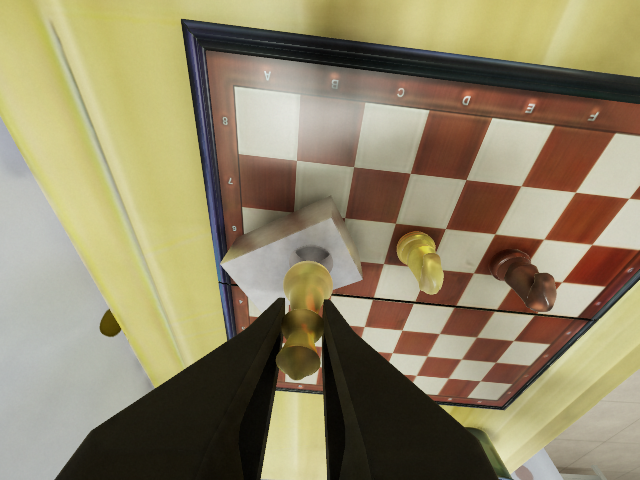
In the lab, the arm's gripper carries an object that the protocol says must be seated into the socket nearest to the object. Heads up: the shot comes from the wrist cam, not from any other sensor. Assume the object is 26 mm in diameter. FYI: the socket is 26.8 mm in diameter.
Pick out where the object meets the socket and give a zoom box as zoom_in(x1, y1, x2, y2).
zoom_in(200, 190, 420, 410)
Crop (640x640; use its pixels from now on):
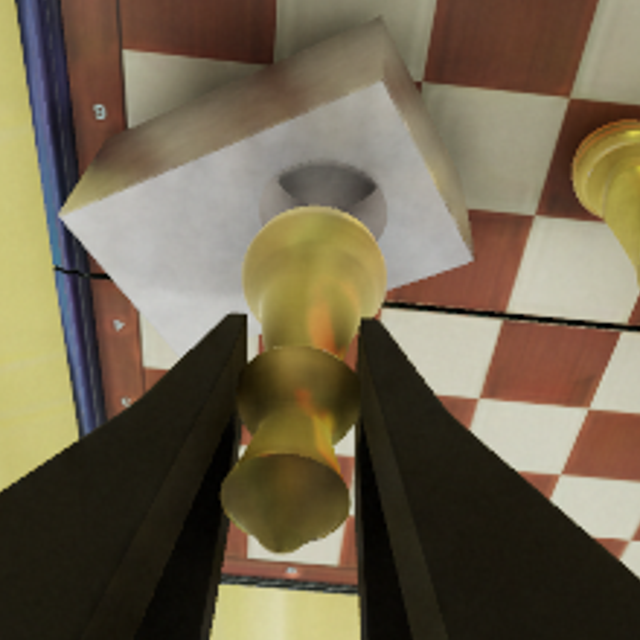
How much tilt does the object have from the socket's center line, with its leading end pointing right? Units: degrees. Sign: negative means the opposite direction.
1
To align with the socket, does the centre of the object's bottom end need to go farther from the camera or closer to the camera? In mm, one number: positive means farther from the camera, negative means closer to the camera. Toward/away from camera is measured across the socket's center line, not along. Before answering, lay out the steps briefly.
Leading end at [316, 261], socket at [323, 214]
Gap along the axis ≈ 17.2 mm
Pushed straight in, it lands at [322, 207]
Its miss has a component of 6.8 px closer to the camera
Scale that way ≈ 3.91 px/mm
Offset = 6.8 / 3.91 = 1.7 mm
Answer: 1.7
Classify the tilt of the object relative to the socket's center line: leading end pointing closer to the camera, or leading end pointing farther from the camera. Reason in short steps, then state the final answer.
If it were straight, the object would be seen about 41° from end-on
It's seen about 35° from end-on
Its back end leans 41 - 35 = 6° closer to the camera, so its leading end points farther from the camera
Answer: Farther
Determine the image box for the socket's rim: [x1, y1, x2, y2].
[258, 159, 387, 263]
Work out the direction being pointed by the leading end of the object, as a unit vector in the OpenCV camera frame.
[0.03, -0.42, 0.91]
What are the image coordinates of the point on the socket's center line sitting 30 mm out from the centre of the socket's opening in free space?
[312, 318]
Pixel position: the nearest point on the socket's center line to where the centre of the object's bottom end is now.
[317, 269]
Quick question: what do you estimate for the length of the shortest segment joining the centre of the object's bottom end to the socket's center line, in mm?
1.8 mm
